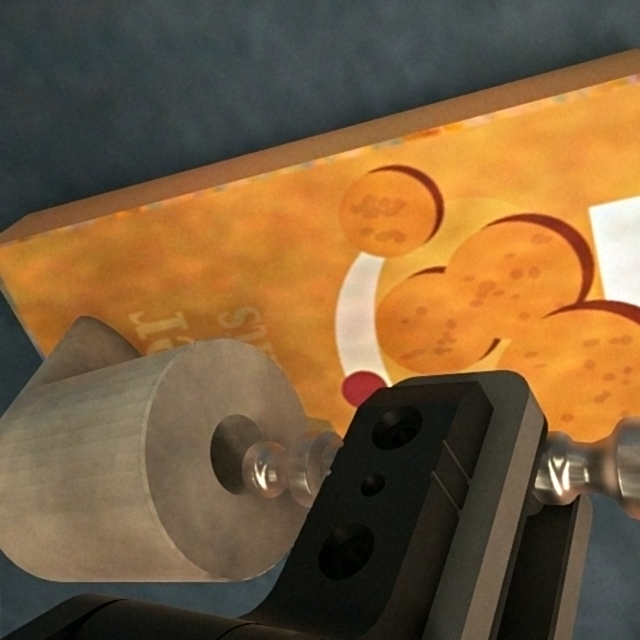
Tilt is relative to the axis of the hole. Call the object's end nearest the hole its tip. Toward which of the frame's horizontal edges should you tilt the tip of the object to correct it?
Toward the bottom edge
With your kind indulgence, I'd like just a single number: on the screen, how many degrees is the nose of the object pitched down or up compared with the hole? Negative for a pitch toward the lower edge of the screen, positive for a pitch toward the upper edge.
+5°
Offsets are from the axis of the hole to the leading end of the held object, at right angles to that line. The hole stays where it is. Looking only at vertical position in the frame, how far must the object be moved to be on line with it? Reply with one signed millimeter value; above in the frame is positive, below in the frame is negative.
+2.8 mm
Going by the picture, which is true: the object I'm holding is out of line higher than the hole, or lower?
lower
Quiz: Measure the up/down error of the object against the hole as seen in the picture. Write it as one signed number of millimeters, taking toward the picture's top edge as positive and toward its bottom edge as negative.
-2.8 mm
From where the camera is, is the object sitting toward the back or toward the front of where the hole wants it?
back
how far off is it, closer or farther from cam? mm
farther, 2.8 mm
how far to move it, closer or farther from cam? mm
closer, 2.8 mm
